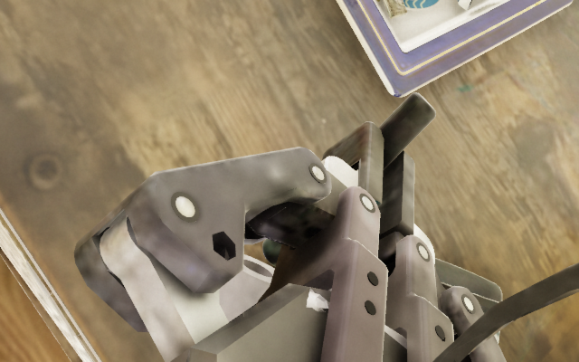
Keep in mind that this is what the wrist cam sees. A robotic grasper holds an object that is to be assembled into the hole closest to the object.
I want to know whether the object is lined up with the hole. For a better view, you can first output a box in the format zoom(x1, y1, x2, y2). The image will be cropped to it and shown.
zoom(210, 220, 310, 320)
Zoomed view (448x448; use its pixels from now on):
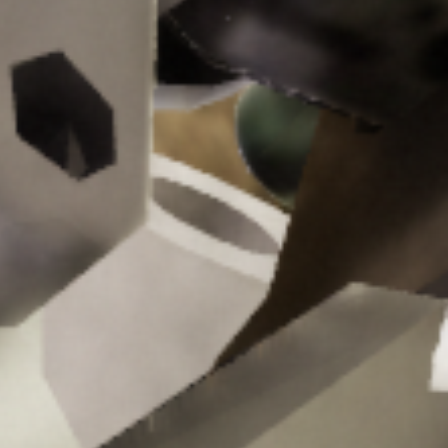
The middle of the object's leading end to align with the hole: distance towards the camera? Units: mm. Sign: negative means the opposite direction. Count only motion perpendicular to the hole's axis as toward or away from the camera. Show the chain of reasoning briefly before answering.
Leading end at [270, 163], hole at [210, 215]
Gap along the axis ≈ 6.0 mm
Pushed straight in, it lands at [236, 235]
Its miss has a component of 6.7 px towards the camera
Scale that way ≈ 2.72 px/mm
Offset = 6.7 / 2.72 = 2.5 mm
So: -2.5
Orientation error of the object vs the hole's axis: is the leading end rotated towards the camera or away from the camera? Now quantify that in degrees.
away, 12°
